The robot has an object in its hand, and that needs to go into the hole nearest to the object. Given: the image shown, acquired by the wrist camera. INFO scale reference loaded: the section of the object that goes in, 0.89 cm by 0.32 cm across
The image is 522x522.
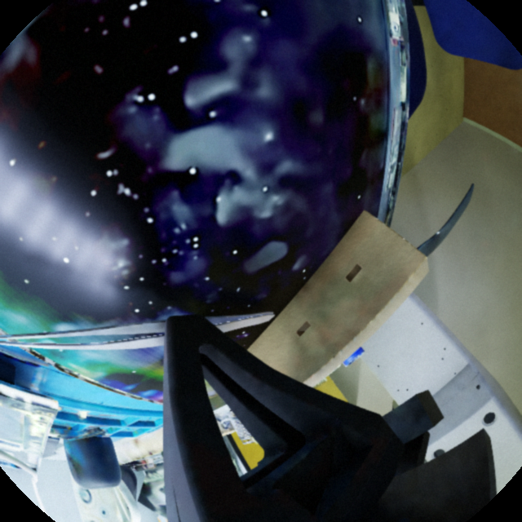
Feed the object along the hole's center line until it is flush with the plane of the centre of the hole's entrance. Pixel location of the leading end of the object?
(289, 317)
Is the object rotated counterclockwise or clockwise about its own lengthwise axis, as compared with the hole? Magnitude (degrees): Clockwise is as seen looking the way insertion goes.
clockwise, 8 degrees
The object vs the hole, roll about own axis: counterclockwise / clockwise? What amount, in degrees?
clockwise, 8 degrees
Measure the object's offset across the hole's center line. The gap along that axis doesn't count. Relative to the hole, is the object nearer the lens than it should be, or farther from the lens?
Farther
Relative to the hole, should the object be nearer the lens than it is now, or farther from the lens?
Nearer
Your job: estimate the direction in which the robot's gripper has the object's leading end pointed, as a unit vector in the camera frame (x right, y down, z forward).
[0.67, 0.06, 0.74]
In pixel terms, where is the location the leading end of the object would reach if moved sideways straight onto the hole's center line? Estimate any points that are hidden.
(285, 329)
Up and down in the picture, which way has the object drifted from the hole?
Up
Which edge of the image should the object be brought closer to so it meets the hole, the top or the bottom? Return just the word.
bottom
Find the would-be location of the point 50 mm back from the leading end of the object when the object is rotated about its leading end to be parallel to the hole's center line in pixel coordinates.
(185, 309)
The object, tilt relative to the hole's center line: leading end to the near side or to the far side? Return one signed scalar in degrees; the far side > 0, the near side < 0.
0
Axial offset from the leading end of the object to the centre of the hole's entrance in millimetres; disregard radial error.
16.4 mm
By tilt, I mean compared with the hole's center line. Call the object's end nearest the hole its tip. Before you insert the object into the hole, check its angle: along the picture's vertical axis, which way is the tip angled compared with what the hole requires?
Up
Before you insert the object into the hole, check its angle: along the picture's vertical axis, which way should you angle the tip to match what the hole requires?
Down
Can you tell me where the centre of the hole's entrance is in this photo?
(303, 328)
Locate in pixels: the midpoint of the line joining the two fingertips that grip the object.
(182, 326)
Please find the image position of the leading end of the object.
(270, 316)
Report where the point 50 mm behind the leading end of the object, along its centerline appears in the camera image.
(186, 330)
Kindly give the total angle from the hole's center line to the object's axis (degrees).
9 degrees
